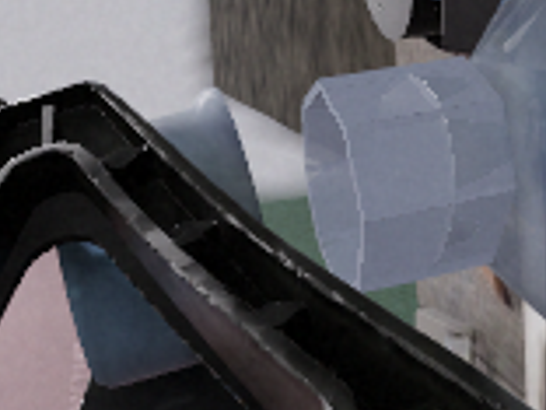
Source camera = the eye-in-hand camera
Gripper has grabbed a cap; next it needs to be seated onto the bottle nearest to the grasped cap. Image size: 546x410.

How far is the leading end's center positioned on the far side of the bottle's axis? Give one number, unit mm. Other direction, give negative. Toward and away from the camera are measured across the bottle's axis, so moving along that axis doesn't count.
-2.2
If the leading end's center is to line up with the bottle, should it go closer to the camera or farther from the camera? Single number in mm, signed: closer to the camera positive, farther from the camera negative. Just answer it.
-2.2
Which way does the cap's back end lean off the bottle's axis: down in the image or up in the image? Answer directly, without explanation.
down
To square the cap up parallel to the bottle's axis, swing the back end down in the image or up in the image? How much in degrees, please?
5.4 deg up
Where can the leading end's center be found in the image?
x=243, y=220
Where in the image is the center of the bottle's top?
x=328, y=190
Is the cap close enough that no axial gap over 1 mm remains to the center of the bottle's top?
no
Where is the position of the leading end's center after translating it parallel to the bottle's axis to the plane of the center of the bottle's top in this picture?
x=335, y=206
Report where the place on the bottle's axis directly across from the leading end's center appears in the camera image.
x=238, y=203
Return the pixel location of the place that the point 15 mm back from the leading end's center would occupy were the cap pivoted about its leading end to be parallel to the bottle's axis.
x=119, y=236
